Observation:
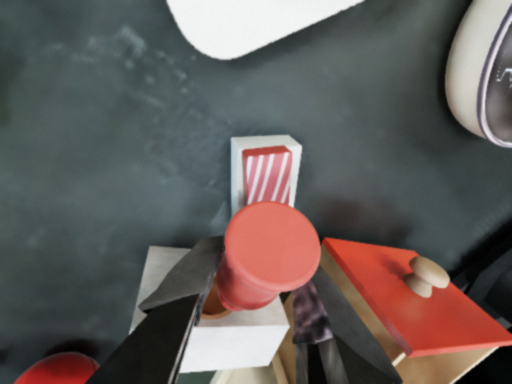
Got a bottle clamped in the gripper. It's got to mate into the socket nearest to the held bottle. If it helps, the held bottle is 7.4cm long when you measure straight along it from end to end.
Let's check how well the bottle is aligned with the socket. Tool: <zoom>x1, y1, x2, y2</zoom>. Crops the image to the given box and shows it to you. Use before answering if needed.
<zoom>100, 114, 370, 384</zoom>
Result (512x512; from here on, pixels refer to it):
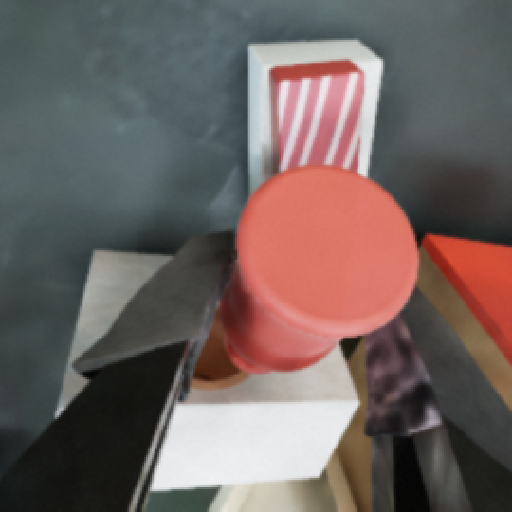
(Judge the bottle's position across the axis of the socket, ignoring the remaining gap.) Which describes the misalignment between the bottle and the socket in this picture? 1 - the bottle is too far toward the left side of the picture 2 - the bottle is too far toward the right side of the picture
2
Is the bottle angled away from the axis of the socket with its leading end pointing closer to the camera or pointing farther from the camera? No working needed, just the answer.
Farther
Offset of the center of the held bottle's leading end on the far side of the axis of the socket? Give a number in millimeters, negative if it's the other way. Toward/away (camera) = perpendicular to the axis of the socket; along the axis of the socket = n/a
-6.3
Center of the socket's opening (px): (208, 338)
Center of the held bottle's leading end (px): (258, 337)
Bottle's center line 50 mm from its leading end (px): (299, 282)
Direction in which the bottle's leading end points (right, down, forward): [-0.24, 0.55, 0.80]
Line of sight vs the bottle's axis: 16°
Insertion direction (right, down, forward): [-0.28, 0.86, 0.43]
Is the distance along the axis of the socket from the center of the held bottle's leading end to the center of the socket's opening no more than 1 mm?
No
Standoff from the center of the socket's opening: 14.1 mm
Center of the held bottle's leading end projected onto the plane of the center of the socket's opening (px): (246, 369)
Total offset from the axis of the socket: 15.8 mm
